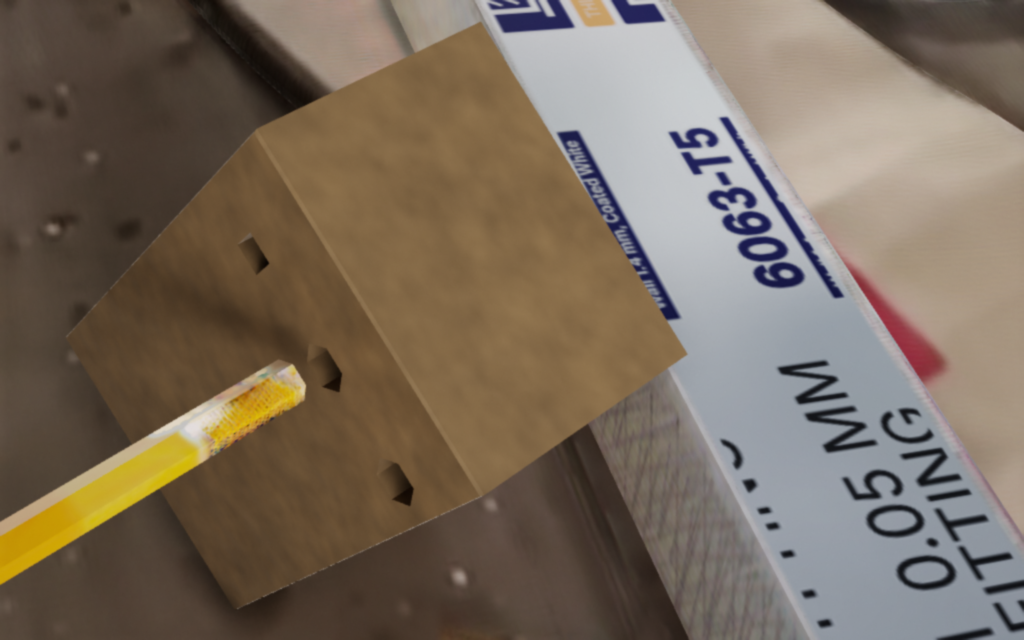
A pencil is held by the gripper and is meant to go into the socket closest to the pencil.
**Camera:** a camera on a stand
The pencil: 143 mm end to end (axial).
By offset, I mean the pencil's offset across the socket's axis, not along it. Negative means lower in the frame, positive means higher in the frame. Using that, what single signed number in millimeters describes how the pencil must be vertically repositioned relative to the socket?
-1 mm
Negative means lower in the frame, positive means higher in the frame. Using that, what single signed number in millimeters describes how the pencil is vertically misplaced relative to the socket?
+1 mm
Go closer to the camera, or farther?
Farther.
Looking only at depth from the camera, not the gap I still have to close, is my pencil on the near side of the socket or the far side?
It's on the near side.
